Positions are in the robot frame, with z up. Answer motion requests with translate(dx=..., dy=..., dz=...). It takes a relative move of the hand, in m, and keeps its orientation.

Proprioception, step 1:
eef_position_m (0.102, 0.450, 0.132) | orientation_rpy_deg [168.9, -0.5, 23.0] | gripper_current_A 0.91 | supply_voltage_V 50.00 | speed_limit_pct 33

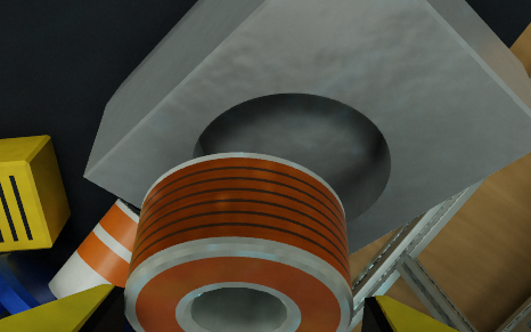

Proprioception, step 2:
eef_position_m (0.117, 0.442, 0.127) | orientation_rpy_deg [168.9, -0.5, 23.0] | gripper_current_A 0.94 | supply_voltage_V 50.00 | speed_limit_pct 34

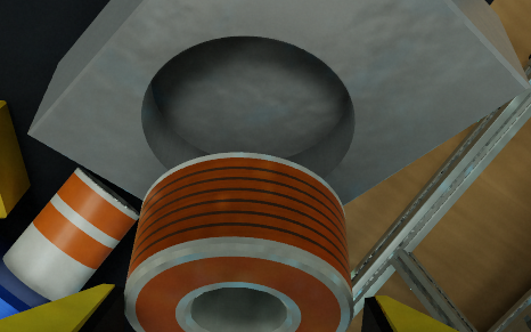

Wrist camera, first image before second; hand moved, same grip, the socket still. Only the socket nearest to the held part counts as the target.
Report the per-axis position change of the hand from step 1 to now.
(0.015, -0.008, -0.005)
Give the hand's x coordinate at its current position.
0.117 m
